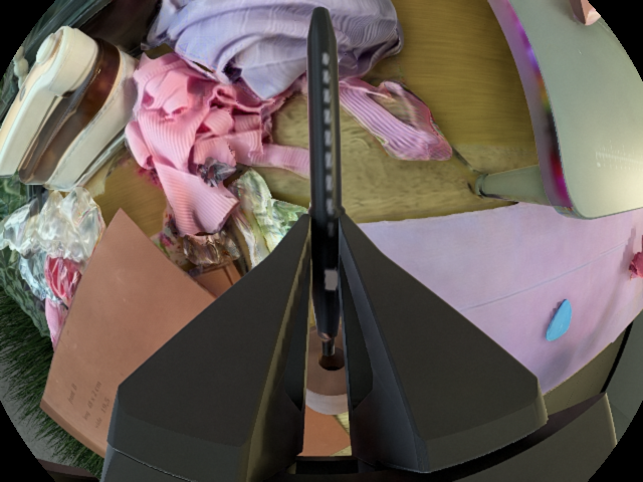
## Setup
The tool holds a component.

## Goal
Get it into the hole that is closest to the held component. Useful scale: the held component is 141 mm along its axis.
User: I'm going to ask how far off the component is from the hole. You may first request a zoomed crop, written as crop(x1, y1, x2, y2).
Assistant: crop(270, 300, 380, 410)
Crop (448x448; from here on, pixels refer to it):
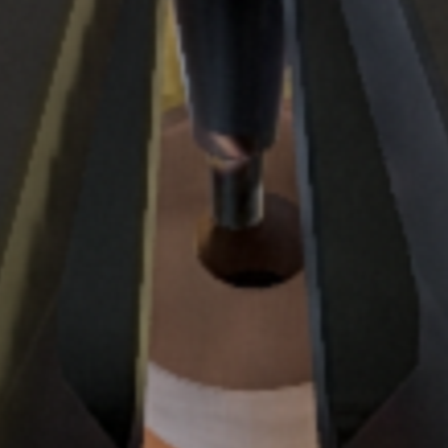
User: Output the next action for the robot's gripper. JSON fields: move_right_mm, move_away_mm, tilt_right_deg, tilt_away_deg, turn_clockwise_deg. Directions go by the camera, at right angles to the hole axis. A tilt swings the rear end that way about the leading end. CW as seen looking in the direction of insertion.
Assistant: {"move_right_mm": 1.8, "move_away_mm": -2.0, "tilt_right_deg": 0, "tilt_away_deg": -16, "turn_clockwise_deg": 0}
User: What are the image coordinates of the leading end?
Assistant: [237, 212]
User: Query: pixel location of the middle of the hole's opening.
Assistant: [253, 238]
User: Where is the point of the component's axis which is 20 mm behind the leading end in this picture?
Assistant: [234, 68]
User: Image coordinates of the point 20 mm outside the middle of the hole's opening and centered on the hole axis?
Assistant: [253, 139]
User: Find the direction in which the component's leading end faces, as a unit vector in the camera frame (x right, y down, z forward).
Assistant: [0.03, 0.95, 0.30]
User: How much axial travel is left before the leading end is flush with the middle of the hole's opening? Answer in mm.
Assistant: 2.5 mm
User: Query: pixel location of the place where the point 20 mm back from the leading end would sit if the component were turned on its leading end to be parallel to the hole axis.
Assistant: [233, 107]
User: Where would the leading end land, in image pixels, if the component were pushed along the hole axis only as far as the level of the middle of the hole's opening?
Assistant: [237, 223]
